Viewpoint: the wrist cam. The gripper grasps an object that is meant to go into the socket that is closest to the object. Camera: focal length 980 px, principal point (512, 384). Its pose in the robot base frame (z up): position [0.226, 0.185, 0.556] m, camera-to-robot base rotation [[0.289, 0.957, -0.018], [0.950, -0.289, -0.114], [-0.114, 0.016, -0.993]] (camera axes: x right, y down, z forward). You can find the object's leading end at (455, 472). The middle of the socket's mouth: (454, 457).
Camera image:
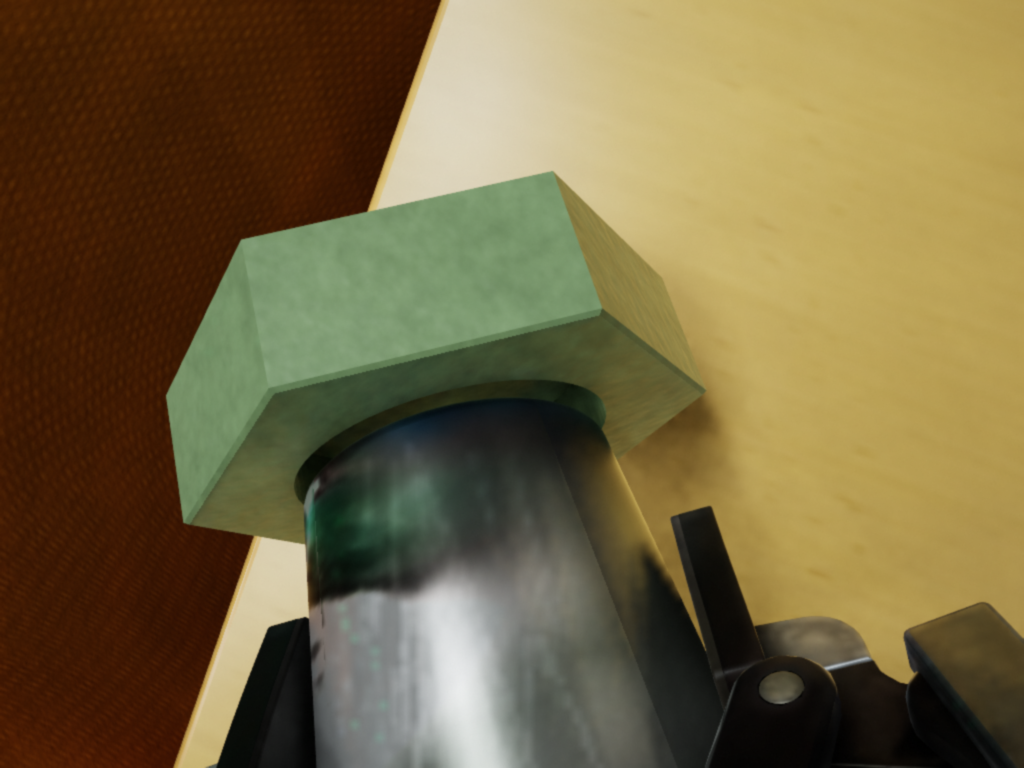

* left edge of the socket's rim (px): (298, 499)
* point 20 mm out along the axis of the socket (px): (482, 564)
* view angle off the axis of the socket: 69.0 degrees
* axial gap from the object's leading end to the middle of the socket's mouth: 0.29 cm
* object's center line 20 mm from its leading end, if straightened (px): (484, 581)
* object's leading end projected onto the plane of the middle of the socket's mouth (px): (451, 457)
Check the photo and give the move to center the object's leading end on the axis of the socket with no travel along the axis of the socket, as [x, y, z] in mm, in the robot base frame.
[0.1, 0.3, -0.4]
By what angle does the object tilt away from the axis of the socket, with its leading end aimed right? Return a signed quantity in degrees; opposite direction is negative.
0.7
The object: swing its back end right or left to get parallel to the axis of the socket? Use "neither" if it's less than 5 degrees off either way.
neither
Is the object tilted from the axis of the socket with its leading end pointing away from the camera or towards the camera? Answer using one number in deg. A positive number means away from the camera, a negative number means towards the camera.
4.8
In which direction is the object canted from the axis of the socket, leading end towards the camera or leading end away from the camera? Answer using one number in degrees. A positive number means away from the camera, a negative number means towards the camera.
4.8
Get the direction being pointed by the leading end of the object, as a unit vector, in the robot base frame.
[-0.88, -0.05, -0.47]
